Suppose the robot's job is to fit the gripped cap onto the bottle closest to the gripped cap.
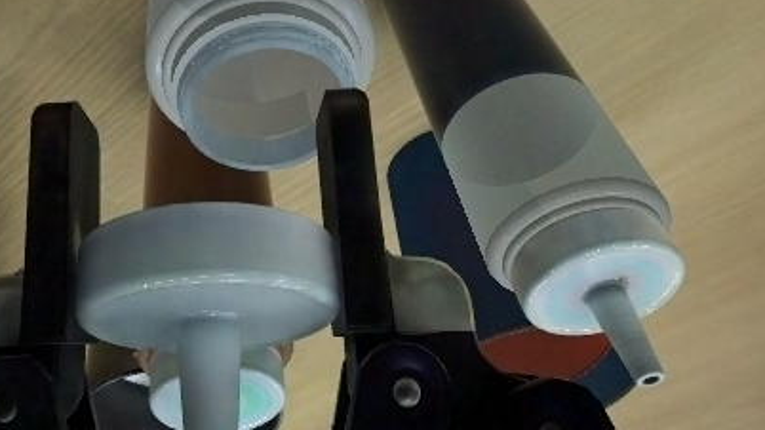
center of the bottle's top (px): (267, 111)
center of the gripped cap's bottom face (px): (207, 253)
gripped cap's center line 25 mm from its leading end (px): (211, 426)
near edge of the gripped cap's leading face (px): (192, 200)
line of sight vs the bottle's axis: 42°
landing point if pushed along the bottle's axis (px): (200, 114)
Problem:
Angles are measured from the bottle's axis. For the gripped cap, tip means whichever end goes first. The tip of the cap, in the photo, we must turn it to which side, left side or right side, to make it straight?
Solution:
left
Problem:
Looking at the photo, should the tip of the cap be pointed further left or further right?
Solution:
It should be pointed further left.
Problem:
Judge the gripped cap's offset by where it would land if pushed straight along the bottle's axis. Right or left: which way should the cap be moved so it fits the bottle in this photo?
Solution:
right
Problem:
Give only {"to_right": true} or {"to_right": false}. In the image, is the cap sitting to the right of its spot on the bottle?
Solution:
{"to_right": false}
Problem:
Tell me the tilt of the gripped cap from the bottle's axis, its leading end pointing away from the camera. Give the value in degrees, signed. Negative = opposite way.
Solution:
-17
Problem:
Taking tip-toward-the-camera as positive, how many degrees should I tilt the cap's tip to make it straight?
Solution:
-17 degrees
